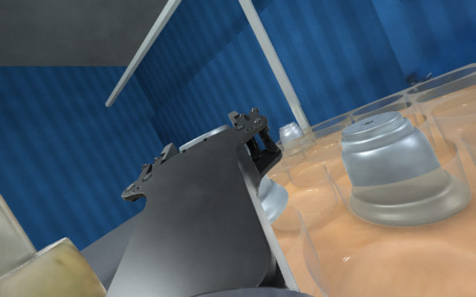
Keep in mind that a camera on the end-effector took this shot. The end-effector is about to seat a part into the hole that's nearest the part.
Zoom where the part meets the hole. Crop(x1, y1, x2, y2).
crop(150, 57, 390, 297)
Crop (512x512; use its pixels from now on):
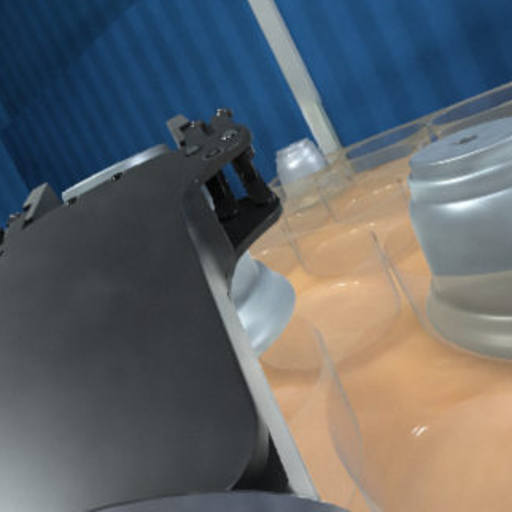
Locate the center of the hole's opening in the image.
(210, 378)
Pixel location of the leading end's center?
(199, 333)
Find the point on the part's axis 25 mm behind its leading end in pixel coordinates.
(174, 284)
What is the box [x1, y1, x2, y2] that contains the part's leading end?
[105, 279, 297, 411]
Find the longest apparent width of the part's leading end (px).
216
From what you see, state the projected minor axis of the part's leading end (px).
88
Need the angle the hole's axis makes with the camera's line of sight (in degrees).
62
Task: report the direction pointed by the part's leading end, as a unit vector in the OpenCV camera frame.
[0.45, 0.89, 0.09]
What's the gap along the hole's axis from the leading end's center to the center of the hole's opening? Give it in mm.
16.7 mm
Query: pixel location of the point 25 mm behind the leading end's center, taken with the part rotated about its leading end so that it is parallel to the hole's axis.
(174, 284)
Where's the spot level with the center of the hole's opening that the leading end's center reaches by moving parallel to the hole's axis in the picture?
(216, 365)
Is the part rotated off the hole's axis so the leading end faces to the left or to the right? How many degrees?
0°
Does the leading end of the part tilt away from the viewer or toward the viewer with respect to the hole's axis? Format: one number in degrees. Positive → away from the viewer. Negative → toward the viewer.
0
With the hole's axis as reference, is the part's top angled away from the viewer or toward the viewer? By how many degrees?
0°
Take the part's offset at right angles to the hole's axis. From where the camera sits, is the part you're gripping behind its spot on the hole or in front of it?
Behind
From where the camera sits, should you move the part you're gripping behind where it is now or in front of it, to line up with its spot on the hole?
In front
